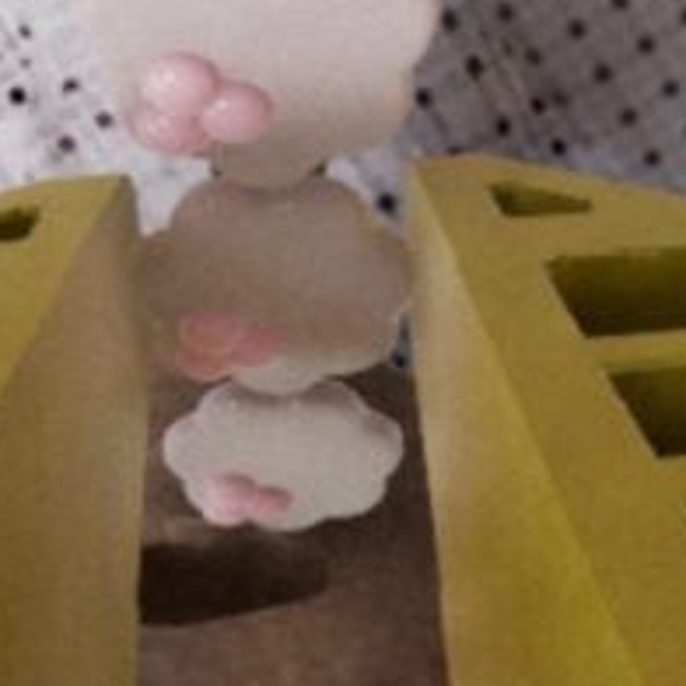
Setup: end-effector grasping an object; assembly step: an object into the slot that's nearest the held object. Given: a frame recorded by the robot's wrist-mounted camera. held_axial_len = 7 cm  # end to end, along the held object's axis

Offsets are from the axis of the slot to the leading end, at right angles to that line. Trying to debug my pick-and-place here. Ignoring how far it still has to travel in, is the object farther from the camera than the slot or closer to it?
Farther

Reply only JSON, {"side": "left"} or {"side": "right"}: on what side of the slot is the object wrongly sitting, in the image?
{"side": "right"}
